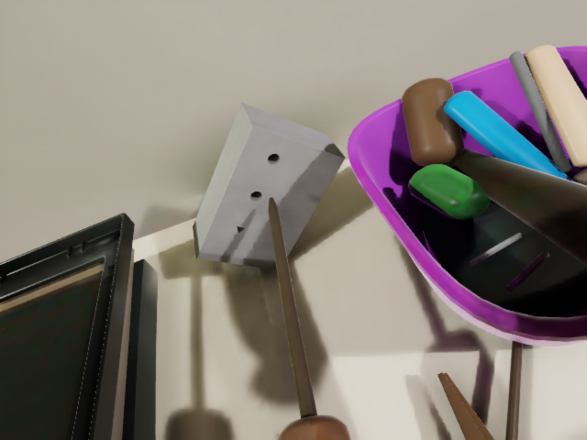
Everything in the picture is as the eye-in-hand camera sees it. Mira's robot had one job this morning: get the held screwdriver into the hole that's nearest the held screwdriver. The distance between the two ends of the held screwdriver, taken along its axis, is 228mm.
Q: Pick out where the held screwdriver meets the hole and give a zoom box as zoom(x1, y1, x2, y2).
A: zoom(210, 160, 310, 260)
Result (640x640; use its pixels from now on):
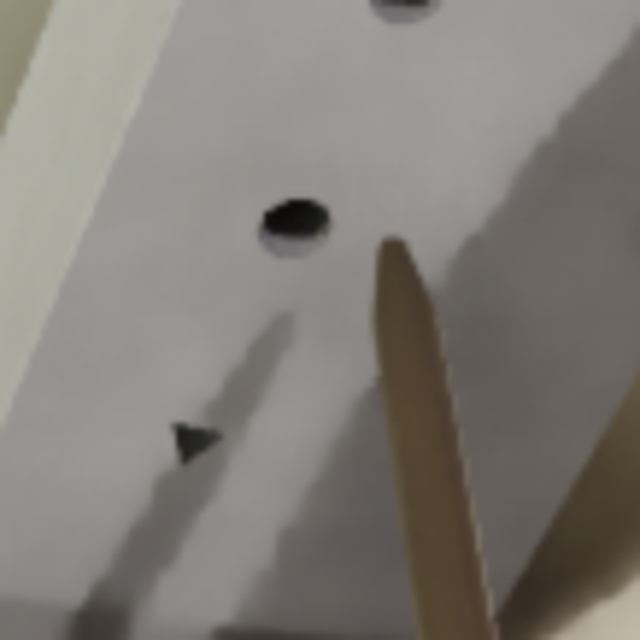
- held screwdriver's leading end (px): (392, 247)
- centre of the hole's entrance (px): (294, 229)
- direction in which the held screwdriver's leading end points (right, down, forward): [-0.16, -0.70, 0.69]
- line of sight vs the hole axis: 36.0 degrees
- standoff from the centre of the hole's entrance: 10.8 mm
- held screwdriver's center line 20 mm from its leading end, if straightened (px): (454, 397)
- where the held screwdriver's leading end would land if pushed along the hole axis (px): (362, 176)
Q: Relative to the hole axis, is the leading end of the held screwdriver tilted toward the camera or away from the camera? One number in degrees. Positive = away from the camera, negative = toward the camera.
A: -4.3
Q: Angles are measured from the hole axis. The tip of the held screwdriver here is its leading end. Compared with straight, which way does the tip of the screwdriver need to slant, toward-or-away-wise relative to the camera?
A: Away from the camera
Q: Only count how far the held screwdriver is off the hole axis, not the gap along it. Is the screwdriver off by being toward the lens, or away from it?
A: Toward the lens, 2.7 mm.
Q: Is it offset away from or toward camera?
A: Toward
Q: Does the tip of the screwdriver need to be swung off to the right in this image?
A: No.
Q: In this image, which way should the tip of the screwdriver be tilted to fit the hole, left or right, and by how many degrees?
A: Left, 8.4 degrees
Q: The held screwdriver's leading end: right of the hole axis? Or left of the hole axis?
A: right
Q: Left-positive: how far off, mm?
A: -7.0 mm
